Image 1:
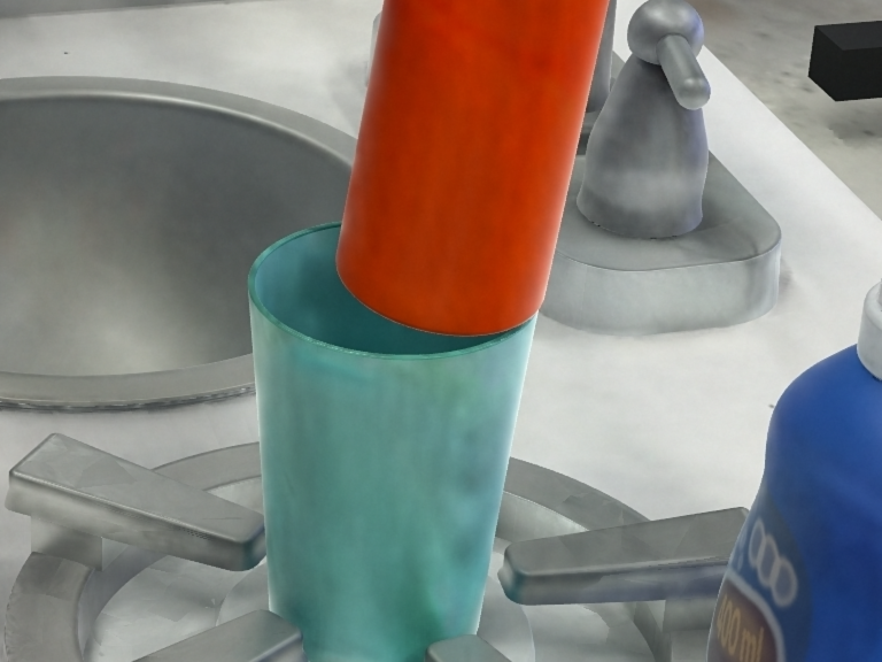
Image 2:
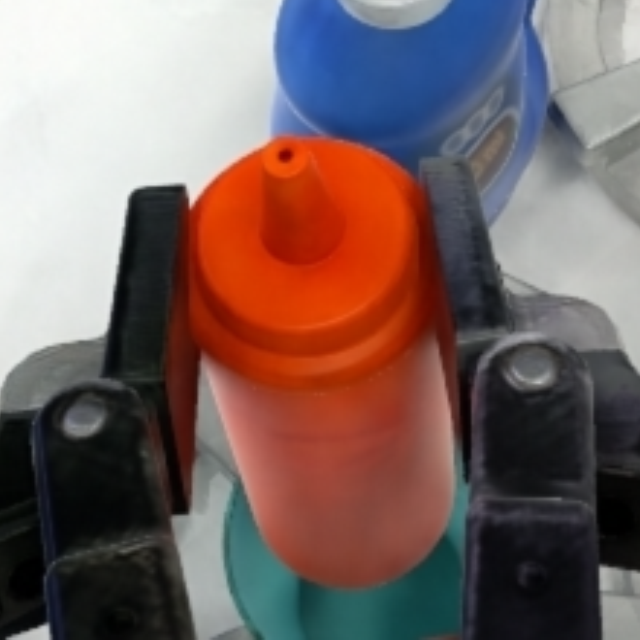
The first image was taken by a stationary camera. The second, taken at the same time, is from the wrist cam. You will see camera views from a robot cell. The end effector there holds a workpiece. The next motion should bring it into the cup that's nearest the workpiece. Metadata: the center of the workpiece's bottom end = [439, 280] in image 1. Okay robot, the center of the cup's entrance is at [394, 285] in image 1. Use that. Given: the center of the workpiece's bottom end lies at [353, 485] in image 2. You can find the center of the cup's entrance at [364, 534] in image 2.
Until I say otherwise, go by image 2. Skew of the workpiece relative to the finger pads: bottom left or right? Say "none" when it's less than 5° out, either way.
none

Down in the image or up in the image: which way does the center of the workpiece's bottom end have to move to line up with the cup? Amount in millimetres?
7.5 mm down

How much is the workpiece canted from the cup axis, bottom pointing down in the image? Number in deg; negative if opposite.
7

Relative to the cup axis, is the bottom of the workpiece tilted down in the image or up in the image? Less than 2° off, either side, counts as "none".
down

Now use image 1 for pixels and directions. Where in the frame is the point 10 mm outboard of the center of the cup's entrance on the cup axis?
[398, 231]

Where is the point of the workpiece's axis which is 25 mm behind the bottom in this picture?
[466, 148]

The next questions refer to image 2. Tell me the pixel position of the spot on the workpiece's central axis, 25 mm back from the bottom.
[342, 431]

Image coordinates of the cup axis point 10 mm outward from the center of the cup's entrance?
[360, 522]

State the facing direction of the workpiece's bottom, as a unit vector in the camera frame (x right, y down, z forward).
[0.06, 0.62, 0.78]

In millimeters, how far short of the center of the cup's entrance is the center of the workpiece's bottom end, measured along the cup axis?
2.8 mm

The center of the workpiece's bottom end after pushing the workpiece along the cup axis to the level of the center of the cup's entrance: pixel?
[354, 488]

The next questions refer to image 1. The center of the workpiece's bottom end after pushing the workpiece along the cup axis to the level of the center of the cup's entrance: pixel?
[438, 294]
